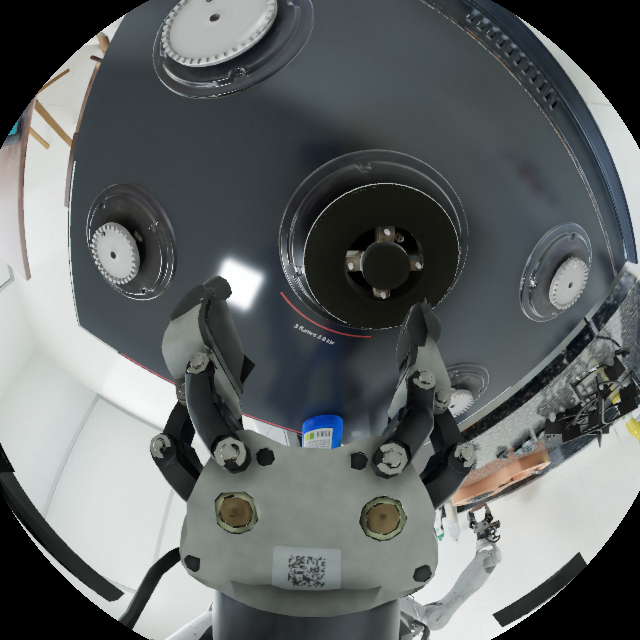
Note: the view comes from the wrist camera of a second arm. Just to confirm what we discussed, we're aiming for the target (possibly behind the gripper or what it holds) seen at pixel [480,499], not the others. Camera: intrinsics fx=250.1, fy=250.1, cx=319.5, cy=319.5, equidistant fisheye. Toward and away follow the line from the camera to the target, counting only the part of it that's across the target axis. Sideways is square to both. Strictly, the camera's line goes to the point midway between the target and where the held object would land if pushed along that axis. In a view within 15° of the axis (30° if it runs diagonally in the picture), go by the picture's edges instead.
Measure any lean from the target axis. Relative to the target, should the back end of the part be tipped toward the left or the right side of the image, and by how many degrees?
Toward the left side, 11 degrees
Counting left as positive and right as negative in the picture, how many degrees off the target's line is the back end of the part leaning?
-11°
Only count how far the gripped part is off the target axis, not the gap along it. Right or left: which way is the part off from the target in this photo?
It's off to the left.
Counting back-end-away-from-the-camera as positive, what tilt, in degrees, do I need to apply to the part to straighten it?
-20 degrees
